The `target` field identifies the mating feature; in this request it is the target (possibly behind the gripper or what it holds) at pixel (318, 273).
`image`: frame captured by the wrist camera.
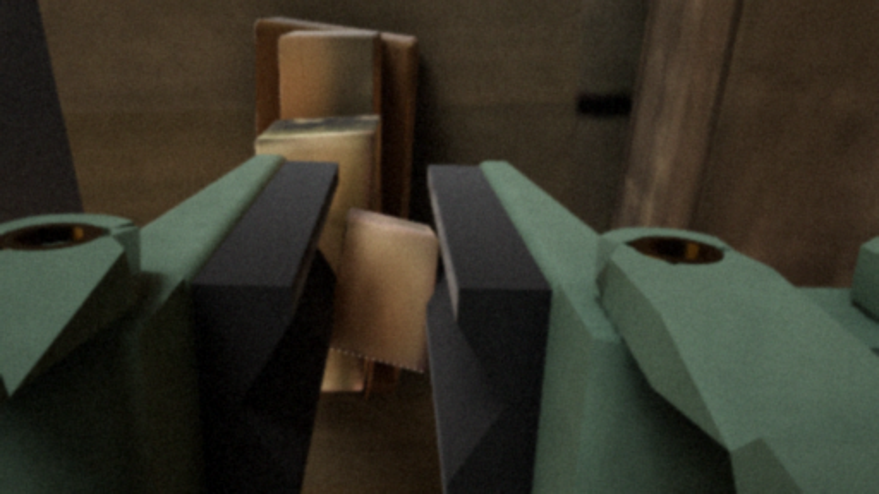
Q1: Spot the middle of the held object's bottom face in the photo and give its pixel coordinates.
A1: (385, 278)

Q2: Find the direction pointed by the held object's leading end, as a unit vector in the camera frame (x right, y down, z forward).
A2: [-0.07, -0.15, 0.99]

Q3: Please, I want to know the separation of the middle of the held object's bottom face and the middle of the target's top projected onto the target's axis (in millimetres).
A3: 4.3 mm

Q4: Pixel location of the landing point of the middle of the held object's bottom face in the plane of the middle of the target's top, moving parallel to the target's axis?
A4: (387, 268)

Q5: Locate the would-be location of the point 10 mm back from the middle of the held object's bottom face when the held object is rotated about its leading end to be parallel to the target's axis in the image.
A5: (379, 306)

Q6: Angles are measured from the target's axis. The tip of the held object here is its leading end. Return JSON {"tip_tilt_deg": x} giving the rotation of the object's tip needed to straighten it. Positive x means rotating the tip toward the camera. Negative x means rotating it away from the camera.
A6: {"tip_tilt_deg": 13.6}

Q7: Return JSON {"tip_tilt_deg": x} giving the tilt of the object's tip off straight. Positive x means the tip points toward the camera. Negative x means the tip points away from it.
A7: {"tip_tilt_deg": -13.6}

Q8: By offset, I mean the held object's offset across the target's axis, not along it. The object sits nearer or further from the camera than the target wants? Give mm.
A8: Nearer, 4.5 mm.

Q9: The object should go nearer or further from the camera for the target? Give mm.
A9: Further, 4.5 mm.
